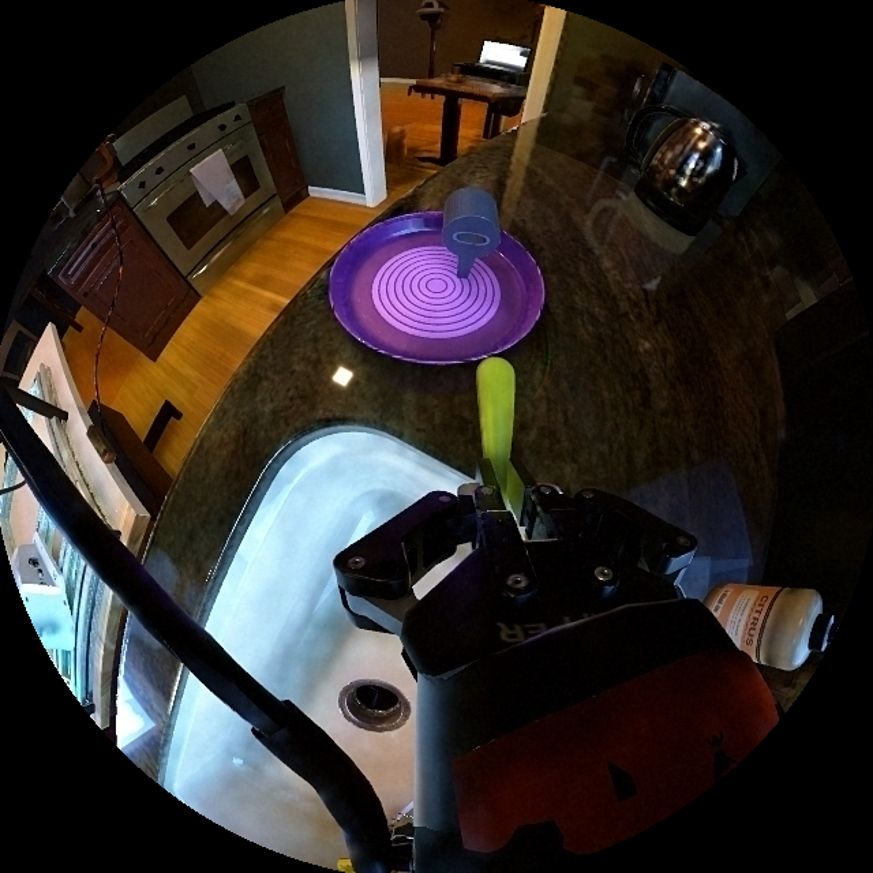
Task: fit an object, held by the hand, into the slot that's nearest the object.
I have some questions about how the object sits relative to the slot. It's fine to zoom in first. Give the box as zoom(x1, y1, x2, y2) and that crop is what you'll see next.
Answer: zoom(260, 200, 680, 620)
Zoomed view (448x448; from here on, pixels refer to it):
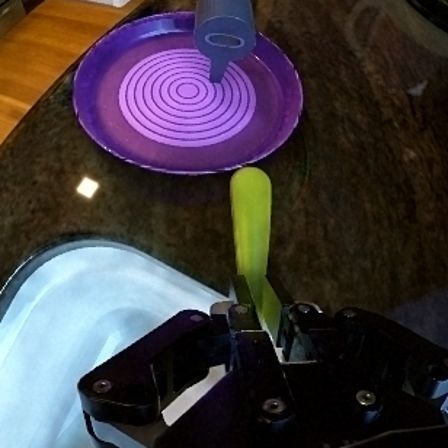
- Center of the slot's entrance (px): (224, 40)
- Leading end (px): (250, 166)
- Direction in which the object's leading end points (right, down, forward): [0.01, -1.00, 0.03]
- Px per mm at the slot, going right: 1.3
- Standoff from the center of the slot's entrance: 113.1 mm
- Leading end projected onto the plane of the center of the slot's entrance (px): (243, 40)
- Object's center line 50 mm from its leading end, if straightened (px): (251, 254)
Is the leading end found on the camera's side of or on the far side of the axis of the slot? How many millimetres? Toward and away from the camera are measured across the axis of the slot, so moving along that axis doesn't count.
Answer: Camera's side, 0.1 mm
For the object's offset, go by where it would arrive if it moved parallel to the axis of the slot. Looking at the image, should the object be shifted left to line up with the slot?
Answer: Yes
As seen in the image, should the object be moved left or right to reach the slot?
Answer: Left
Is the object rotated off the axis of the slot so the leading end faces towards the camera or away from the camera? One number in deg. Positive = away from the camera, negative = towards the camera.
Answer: -13.8
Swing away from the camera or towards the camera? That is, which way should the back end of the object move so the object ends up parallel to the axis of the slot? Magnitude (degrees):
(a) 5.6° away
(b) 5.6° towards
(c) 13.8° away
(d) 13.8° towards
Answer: d
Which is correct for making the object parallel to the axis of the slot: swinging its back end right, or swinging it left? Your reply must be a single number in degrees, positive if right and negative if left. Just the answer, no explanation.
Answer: -0.7
